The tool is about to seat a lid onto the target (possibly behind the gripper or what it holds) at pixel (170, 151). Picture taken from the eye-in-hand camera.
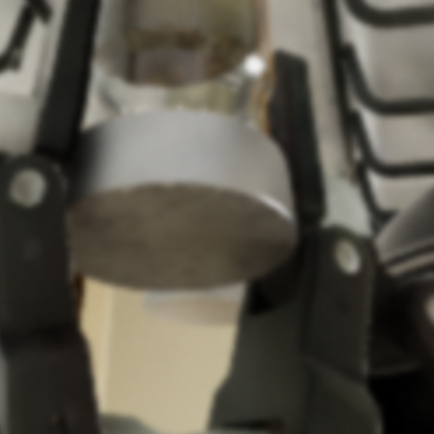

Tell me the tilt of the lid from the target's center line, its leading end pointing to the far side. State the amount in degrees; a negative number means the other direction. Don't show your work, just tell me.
+6

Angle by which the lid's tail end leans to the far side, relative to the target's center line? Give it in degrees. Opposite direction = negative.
-6

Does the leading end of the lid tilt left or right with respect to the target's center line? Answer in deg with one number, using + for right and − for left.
-3

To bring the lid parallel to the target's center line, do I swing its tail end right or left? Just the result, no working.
Left

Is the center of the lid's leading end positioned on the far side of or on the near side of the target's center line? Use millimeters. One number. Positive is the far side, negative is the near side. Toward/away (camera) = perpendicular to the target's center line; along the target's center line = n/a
-2
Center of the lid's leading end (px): (170, 174)
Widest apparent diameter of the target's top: 193 px
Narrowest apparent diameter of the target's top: 84 px
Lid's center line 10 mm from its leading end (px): (170, 225)
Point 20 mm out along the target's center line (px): (166, 256)
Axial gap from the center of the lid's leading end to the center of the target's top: 6 mm
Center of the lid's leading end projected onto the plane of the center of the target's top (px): (171, 147)
